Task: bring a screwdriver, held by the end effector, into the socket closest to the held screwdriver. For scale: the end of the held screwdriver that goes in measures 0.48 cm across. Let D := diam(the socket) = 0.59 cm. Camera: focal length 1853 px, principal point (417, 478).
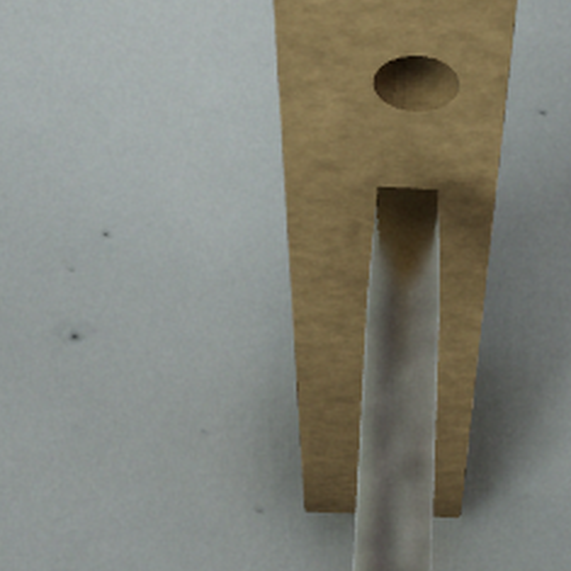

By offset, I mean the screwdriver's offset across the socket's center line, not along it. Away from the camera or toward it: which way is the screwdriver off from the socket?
away
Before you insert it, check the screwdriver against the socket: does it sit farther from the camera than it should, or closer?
Farther
